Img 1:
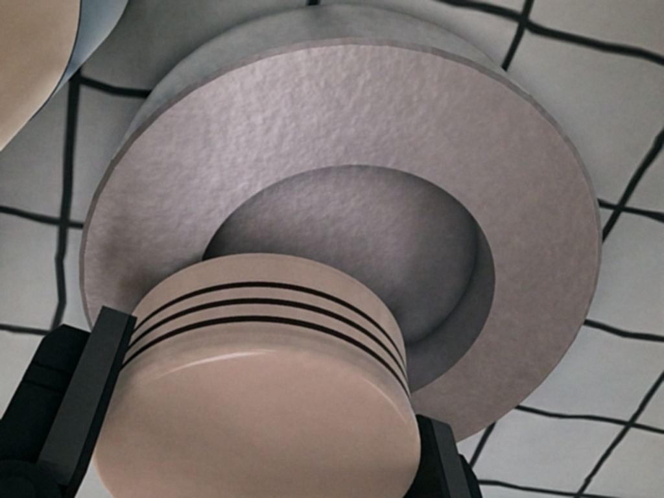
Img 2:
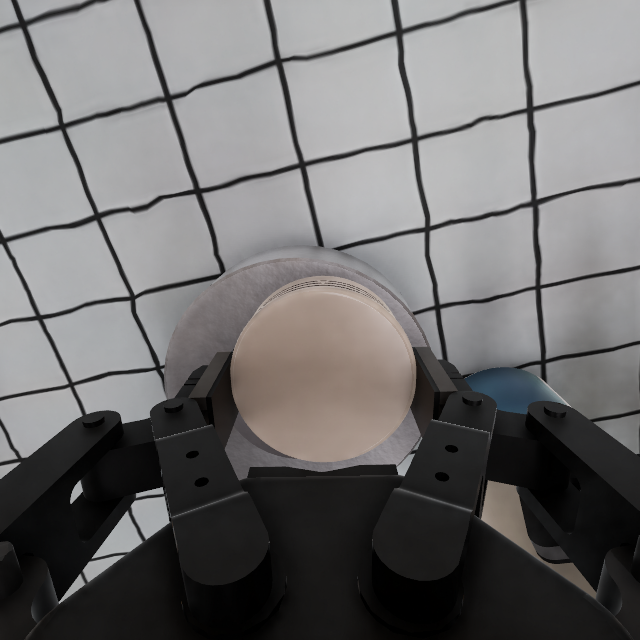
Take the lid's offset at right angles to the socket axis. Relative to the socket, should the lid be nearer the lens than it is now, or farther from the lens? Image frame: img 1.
Nearer

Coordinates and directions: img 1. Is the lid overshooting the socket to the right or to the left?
left

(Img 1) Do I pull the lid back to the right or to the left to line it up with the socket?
right

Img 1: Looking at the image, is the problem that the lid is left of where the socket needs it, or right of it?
It's left of it.

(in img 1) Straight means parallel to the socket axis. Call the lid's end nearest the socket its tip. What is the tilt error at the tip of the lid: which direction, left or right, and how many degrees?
Right, 3°

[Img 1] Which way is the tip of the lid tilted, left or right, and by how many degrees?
Right, 3 degrees

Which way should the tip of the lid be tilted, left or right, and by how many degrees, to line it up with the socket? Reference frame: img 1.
Left, 3 degrees

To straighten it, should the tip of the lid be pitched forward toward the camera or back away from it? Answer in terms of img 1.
The tip should be pitched back away from the camera.

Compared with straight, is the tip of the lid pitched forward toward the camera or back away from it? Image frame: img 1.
The tip is pitched forward toward the camera.

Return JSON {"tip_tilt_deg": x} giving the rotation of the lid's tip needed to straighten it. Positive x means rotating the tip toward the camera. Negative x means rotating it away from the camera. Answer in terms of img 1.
{"tip_tilt_deg": -4}
